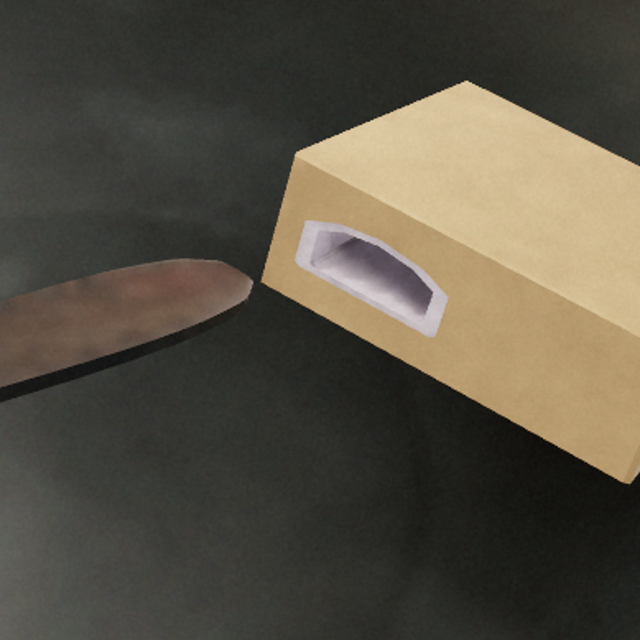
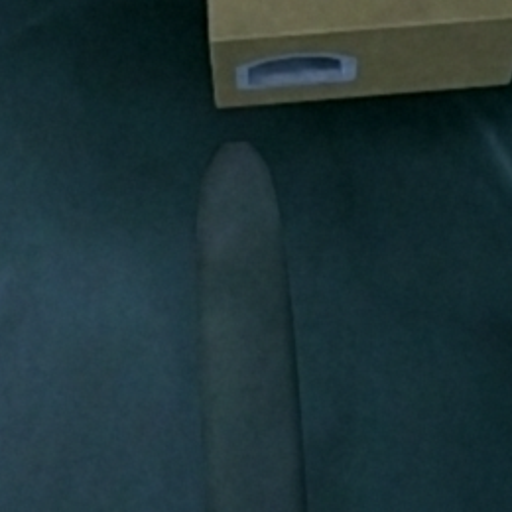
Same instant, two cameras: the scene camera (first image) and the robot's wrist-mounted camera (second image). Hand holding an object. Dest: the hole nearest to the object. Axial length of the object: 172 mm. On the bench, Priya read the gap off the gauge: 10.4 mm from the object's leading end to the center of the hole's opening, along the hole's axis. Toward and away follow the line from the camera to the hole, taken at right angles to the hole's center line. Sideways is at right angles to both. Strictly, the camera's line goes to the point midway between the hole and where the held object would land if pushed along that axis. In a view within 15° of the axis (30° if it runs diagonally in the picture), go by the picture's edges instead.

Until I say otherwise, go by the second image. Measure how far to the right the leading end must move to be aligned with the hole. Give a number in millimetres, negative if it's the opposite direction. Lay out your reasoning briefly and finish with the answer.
Leading end at (234, 147), hole at (296, 69)
Gap along the axis ≈ 10.4 mm
Pushed straight in, it lands at (230, 83)
Its miss has a component of 67.4 px to the left
Scale that way ≈ 6.52 px/mm
Offset = 67.4 / 6.52 = 10.3 mm
=> 10.3

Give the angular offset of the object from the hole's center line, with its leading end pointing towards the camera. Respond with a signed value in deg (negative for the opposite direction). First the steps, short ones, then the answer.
If it were straight, the object would be seen about 59° from end-on
It's seen about 49° from end-on
Its tail end leans 59 - 49 = 10° nearer to the camera, so its leading end points further from the camera
=> -10

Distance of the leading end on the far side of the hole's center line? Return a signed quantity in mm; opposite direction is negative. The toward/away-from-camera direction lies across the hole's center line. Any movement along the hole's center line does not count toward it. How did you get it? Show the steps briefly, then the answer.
The second image: leading end at (234, 147), hole at (296, 69)
The first image: leading end at (232, 275), hole at (372, 271)
Let g be the gap along the axis, d the offset away from the second image's camera, and s the offset to the right in the second image
s ≈ -10.3 mm
In the second image it looks 9.1 mm out along the axis: 0.81 g + 0.58 d + 0.03 s = 9.1
In the first image it looks -7.1 mm across the axis (down is positive): 0.61 d + 0.79 s = -7.1
Solving: g = 10.4 mm, d = 1.7 mm
=> 1.7
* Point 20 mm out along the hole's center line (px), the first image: (263, 337)
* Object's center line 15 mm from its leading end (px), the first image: (141, 302)
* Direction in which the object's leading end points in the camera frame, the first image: [0.30, -0.13, 0.95]
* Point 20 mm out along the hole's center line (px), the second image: (316, 200)
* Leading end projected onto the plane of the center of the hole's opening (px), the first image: (289, 245)
